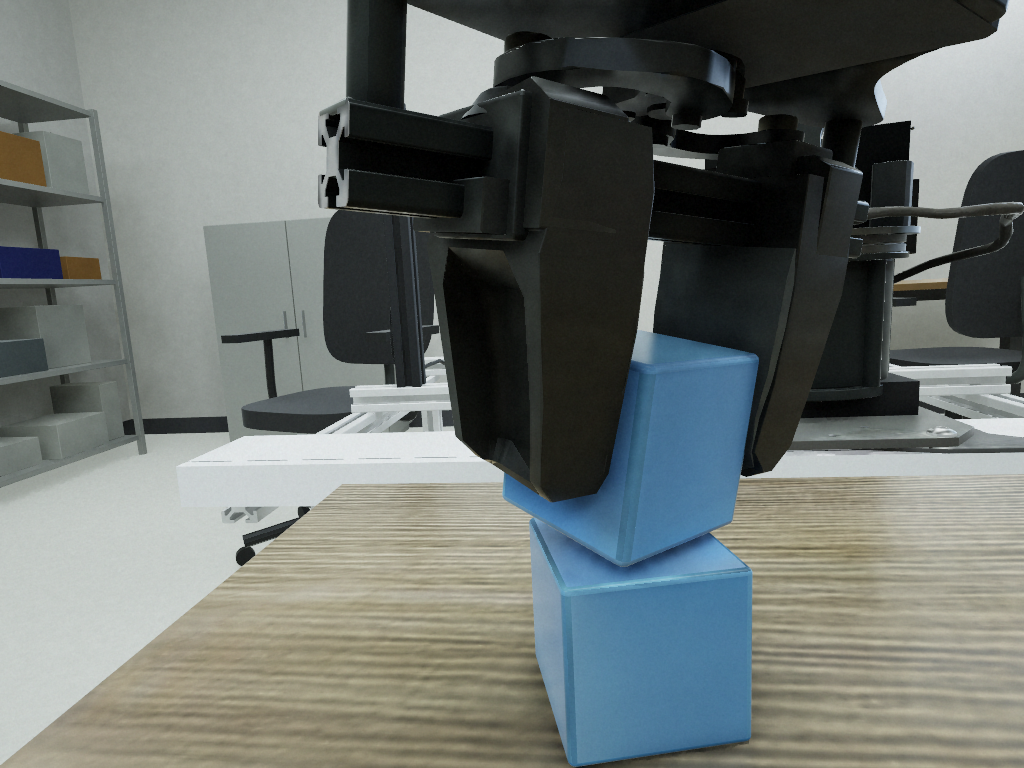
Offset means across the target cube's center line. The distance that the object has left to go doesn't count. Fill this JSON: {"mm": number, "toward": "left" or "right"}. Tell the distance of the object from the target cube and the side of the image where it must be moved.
{"mm": 2.1, "toward": "right"}
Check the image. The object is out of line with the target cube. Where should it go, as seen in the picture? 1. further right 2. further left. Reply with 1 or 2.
1
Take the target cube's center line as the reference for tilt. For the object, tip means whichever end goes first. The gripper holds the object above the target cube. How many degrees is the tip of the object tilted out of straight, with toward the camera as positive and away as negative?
-3°
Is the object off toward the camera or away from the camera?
away from the camera
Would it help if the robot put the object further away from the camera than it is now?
No
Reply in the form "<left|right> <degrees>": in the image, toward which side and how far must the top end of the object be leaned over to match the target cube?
left 8
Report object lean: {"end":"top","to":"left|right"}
{"end":"top","to":"right"}
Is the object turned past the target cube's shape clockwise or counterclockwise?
counterclockwise
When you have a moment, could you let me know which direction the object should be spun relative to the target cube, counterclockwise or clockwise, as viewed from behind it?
Clockwise
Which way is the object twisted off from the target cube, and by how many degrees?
Counterclockwise, 32°
